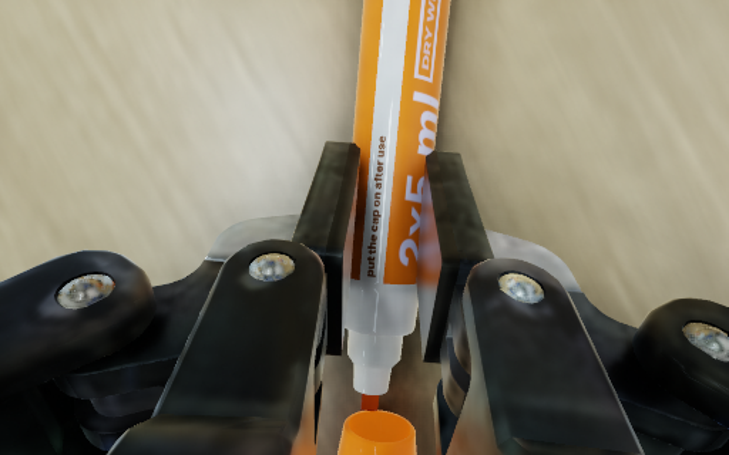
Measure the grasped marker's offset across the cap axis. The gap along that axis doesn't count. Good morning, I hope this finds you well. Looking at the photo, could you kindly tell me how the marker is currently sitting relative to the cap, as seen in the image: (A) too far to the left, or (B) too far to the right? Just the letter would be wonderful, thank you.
A

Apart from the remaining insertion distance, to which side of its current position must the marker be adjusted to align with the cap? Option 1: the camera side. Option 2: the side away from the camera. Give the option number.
1

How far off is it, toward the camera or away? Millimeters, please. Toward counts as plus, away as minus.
-1.9 mm

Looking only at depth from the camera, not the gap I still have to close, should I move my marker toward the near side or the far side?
Toward the near side.
